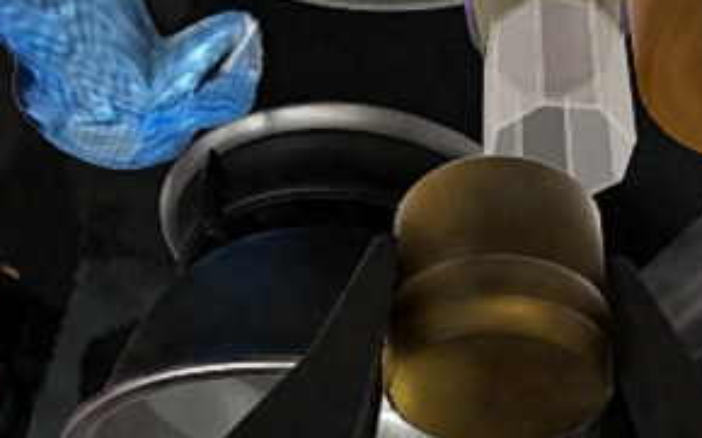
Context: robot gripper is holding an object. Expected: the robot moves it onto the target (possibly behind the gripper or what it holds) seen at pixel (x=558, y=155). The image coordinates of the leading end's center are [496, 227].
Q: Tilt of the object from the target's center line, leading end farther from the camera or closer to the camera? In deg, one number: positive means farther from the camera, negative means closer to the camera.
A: 3
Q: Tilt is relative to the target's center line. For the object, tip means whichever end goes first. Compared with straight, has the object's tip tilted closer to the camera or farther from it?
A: Farther from the camera.
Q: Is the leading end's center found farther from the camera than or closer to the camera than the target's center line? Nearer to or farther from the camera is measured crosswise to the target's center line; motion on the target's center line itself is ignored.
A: Closer
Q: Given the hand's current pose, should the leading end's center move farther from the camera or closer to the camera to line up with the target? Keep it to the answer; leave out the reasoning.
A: Farther
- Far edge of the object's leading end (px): [501, 290]
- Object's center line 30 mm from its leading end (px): [496, 378]
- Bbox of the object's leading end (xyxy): [395, 152, 599, 290]
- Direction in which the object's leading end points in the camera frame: [0.05, -0.79, 0.61]
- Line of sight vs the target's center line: 47°
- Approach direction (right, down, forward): [0.04, -0.82, 0.56]
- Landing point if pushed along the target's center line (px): [496, 131]
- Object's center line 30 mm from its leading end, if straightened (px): [497, 384]
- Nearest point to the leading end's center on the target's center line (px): [563, 250]
